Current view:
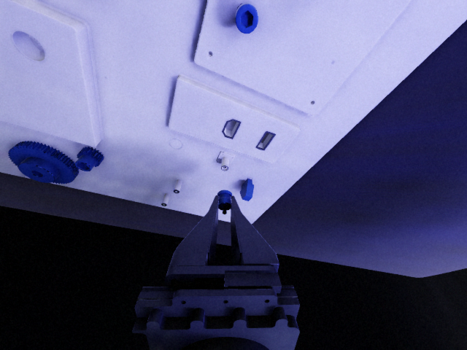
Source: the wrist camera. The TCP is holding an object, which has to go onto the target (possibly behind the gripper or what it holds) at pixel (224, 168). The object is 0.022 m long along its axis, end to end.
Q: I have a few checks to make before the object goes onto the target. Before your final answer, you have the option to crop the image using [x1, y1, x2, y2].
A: [170, 130, 270, 230]
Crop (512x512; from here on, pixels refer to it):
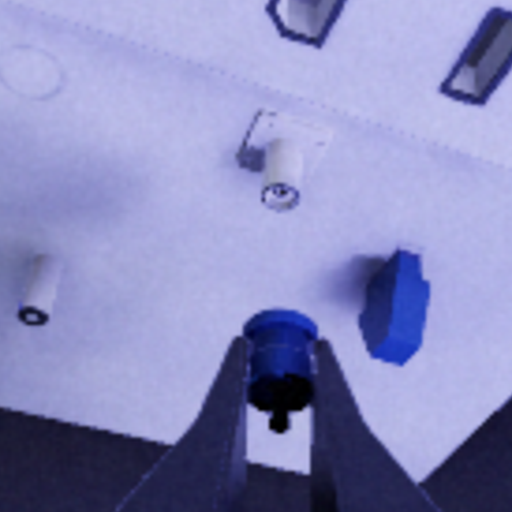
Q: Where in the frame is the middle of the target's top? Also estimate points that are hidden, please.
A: x=280, y=199
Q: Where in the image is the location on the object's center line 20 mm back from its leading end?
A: x=277, y=419
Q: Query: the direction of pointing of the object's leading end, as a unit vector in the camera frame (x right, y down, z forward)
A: [-0.01, -0.72, 0.70]
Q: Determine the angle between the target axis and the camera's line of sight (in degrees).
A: 46 degrees
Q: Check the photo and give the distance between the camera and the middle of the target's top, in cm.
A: 20.4 cm
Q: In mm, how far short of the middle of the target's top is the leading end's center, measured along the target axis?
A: 33.9 mm
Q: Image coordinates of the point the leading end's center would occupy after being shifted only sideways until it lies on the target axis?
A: x=272, y=325
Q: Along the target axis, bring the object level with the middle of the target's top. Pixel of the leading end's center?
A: x=287, y=204
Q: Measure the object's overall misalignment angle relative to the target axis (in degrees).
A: 2 degrees
